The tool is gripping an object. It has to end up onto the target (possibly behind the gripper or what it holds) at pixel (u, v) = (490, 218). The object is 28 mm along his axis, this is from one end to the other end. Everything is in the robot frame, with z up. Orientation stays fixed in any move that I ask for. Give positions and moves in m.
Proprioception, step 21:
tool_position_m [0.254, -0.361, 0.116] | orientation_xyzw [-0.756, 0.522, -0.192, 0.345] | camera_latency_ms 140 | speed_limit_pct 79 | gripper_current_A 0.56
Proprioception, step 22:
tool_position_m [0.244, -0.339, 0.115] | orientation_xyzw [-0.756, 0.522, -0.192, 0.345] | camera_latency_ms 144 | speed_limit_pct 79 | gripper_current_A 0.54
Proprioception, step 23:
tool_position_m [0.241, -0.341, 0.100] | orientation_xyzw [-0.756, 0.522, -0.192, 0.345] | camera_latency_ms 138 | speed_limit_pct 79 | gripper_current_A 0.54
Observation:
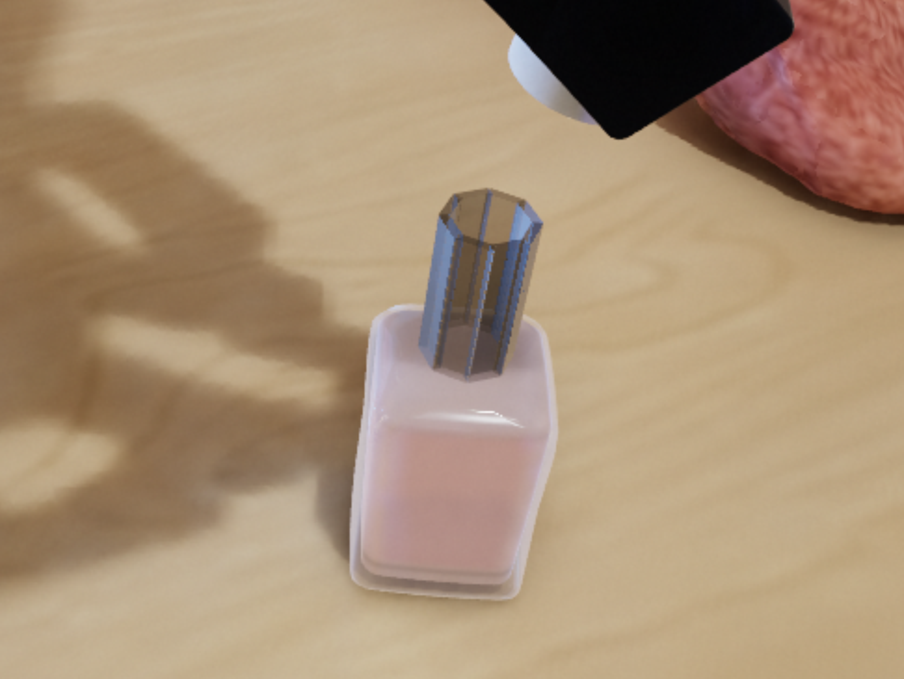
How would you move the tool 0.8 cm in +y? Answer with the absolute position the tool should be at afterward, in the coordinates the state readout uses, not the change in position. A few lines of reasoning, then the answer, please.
Now at [0.241, -0.341, 0.100]
Move by [0.000, 0.008, 0.000]
x: 0.241 + 0.000 = 0.241
y: -0.341 + 0.008 = -0.333
z: 0.100 + 0.000 = 0.100
Final answer: [0.241, -0.333, 0.100]
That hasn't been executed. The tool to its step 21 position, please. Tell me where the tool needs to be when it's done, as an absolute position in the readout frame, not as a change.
[0.254, -0.361, 0.116]
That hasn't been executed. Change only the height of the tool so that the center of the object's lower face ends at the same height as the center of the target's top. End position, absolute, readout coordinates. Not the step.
[0.241, -0.341, 0.076]
